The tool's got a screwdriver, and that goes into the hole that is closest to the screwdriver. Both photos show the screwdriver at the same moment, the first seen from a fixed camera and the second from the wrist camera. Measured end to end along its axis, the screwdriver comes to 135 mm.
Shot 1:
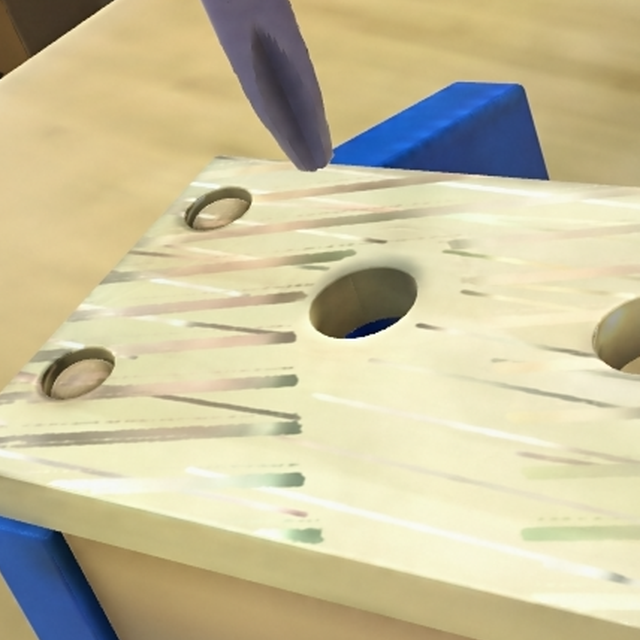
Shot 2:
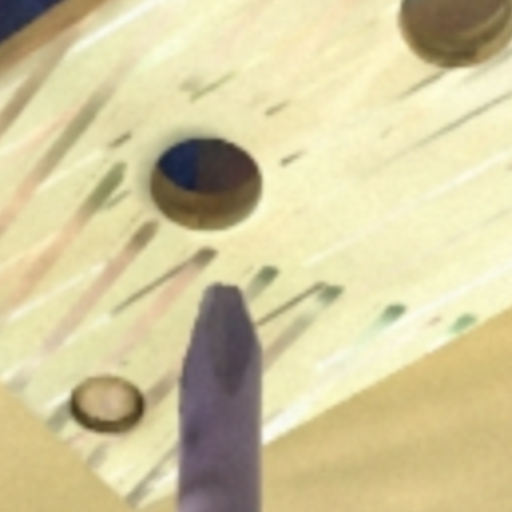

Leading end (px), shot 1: x=316, y=163
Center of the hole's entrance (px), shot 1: x=362, y=301
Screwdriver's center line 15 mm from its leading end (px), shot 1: x=273, y=64
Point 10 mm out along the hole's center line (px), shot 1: x=341, y=241
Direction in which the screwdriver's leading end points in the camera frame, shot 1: [0.36, 0.75, 0.55]
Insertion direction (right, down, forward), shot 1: [0.31, 0.78, 0.54]
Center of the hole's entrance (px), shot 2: x=206, y=185
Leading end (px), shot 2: x=222, y=293
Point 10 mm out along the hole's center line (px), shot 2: x=205, y=229
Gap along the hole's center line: 23.8 mm
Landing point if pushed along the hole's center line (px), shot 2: x=225, y=186
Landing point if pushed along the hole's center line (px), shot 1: x=369, y=310

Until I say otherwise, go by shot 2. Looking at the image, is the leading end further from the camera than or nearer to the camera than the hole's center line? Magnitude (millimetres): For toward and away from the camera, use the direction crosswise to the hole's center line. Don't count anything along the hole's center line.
0.0 mm

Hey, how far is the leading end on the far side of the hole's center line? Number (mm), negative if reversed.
0.0

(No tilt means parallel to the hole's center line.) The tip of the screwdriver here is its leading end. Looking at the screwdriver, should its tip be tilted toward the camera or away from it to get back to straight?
away

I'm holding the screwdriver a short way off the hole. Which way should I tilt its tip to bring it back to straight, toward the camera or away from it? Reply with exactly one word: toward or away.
away
